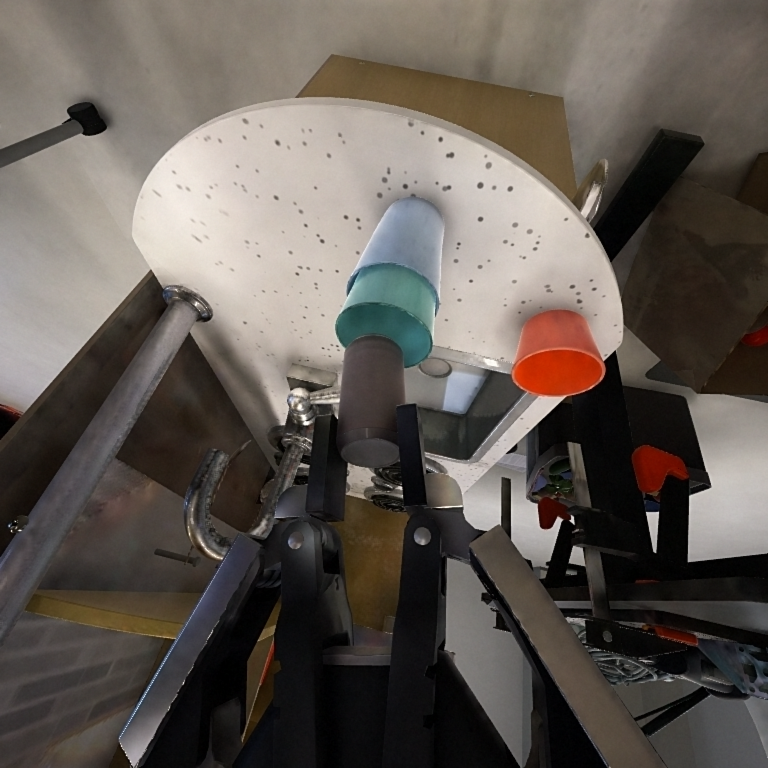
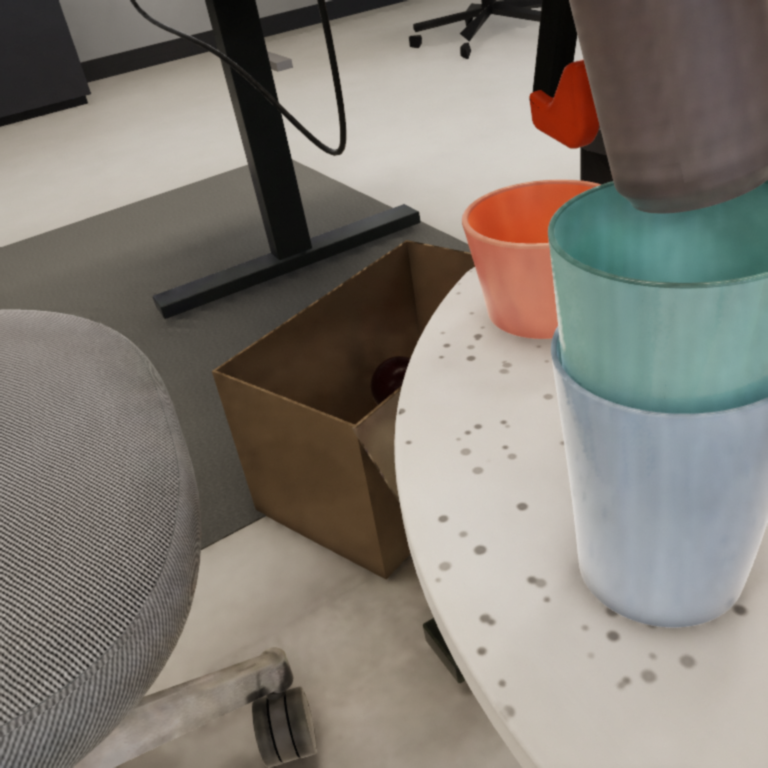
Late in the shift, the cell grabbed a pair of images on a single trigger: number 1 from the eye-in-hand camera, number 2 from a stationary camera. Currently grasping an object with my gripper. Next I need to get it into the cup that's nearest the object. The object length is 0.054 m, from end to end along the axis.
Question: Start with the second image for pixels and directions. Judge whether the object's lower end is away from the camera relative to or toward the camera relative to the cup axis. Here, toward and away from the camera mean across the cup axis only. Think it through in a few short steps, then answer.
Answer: The second image: leading end at x=700, y=183, cup at x=681, y=222
The first image: leading end at x=373, y=351, cup at x=383, y=339
Let g be the gap along the axis, d the offset away from the second image's camera, and s the offset to the right in the second image
s ≈ 2.7 mm
In the second image it looks 6.7 mm out along the axis: 0.91 g + 0.41 d = 6.7
In the first image it looks -2.6 mm across the axis (right is positive): 0.72 d - 0.69 s = -2.6
Solving: g = 7.8 mm, d = -1.0 mm
Answer: Toward
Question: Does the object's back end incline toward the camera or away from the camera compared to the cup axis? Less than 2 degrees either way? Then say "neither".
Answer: neither
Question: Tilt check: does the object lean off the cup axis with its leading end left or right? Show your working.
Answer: Leading end at x=700, y=183
20 mm back along its center line: x=678, y=68
If it were straight, that would be at x=710, y=63
The difference has a component of 32.0 px left
At about 6.66 px/mm, that's 32.0 / 6.66 = 4.8 mm
Its back end leans asin(4.8 / 20) = 14° that way, so its leading end points right
Answer: Right
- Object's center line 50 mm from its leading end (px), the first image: x=371, y=445
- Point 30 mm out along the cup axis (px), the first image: x=368, y=391
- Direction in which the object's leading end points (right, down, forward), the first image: [0.00, -0.78, 0.63]
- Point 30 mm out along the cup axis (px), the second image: x=694, y=48
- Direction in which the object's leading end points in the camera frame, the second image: [0.36, 0.82, 0.44]
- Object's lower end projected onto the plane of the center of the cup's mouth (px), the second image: x=697, y=225
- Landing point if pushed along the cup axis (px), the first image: x=377, y=339
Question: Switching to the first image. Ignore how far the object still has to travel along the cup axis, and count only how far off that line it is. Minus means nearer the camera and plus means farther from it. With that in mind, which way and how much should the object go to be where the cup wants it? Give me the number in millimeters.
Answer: -1.2 mm
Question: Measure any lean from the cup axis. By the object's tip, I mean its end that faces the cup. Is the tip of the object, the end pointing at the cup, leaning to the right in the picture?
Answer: No
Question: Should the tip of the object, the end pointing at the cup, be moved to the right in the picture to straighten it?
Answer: Yes
